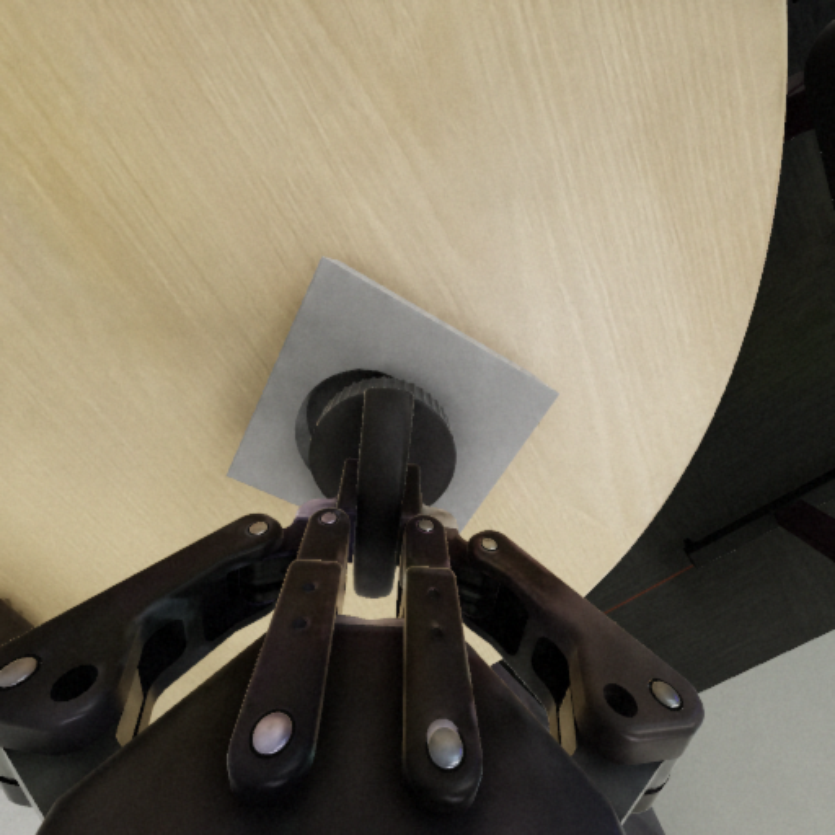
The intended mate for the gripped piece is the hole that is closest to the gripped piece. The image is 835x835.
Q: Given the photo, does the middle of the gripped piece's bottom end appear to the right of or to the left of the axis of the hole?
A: Right

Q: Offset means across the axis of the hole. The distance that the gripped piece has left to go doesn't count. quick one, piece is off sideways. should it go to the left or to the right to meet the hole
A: to the left

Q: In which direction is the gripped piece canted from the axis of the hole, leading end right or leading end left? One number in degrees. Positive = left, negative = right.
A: +0.6

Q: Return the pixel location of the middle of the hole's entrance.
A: (364, 436)

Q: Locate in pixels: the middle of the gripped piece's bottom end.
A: (384, 441)

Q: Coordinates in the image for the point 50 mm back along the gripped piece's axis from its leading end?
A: (380, 499)

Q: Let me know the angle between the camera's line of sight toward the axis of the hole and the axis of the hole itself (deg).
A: 24.3°

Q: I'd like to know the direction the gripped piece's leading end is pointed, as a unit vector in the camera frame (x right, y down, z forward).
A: [-0.05, -0.39, 0.92]

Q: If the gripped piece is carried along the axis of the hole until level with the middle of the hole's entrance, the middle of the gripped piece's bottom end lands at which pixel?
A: (385, 437)

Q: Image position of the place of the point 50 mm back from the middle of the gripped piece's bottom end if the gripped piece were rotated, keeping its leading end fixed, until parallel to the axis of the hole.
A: (379, 495)
